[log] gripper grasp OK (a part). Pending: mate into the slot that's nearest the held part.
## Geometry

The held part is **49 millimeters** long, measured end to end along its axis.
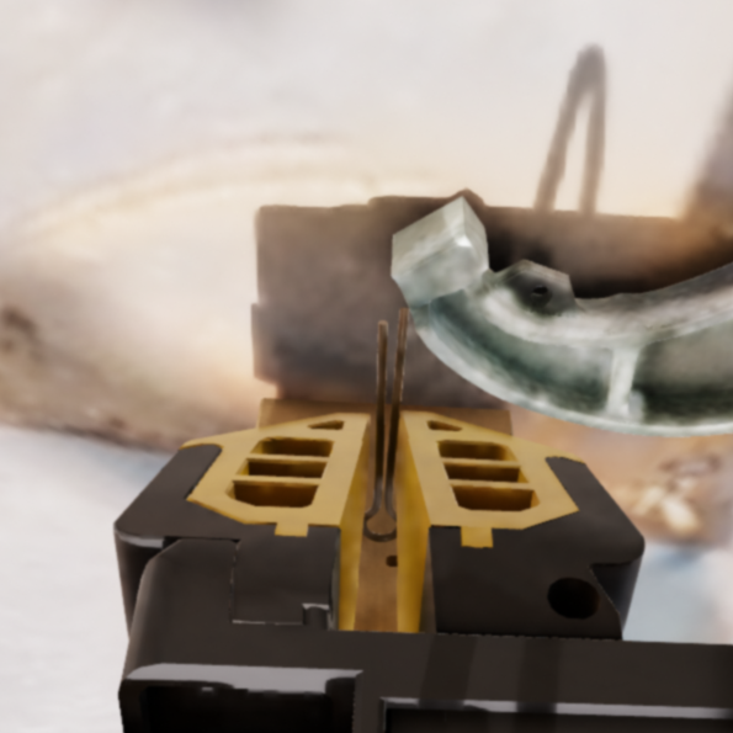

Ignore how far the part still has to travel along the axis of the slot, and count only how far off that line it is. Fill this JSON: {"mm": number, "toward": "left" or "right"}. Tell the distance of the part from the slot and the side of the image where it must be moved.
{"mm": 6, "toward": "right"}
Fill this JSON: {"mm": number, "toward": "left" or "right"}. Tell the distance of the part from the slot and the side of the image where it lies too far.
{"mm": 6, "toward": "left"}
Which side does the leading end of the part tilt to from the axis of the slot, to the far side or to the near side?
Near side
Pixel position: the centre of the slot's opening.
(411, 561)
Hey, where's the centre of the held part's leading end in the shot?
(380, 541)
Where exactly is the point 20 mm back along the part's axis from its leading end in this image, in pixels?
(385, 454)
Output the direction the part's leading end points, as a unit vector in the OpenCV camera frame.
[-0.08, 0.79, 0.61]
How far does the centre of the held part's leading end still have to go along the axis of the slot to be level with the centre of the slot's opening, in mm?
5 mm
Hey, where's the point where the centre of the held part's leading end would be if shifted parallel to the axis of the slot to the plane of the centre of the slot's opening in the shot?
(379, 559)
